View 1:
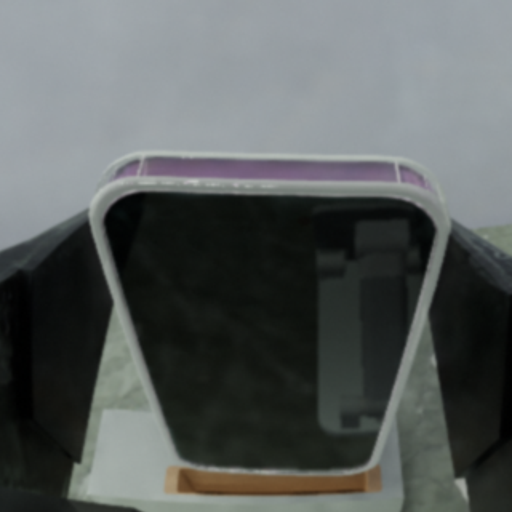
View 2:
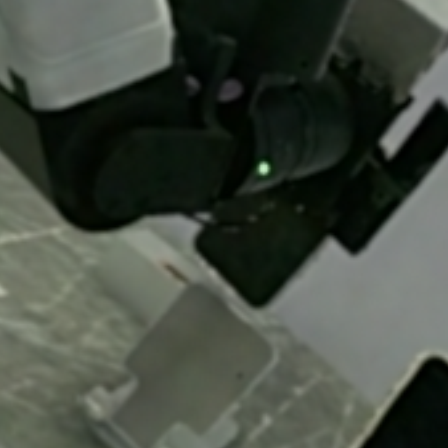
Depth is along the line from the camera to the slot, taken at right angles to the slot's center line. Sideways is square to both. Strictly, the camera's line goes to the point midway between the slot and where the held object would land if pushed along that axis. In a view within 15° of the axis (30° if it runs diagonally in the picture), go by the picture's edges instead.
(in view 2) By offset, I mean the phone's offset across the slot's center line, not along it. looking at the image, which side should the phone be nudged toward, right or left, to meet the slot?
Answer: left
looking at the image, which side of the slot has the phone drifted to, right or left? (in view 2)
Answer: right
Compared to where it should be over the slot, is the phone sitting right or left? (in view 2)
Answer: right
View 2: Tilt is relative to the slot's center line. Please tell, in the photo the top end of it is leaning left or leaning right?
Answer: right
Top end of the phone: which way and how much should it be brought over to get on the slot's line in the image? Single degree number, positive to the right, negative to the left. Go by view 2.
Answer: -5°
